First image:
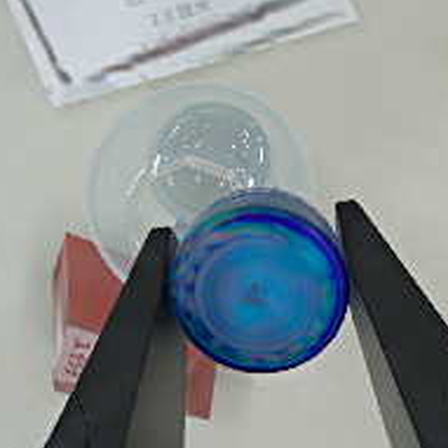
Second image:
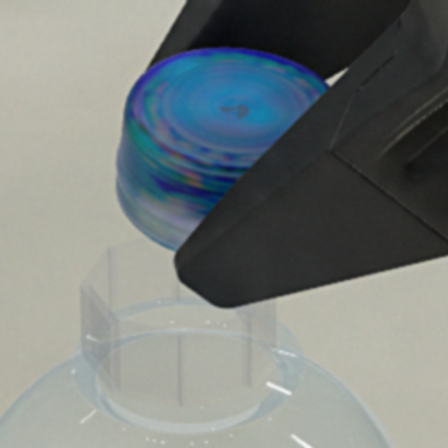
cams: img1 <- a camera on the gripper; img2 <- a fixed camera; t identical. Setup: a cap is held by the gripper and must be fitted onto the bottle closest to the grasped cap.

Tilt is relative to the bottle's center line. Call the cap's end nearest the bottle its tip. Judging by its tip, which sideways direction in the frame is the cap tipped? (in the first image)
Right

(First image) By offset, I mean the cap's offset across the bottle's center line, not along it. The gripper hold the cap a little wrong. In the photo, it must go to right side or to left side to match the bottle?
Left side

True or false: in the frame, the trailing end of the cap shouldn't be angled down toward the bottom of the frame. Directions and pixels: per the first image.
True

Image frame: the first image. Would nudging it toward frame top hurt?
No
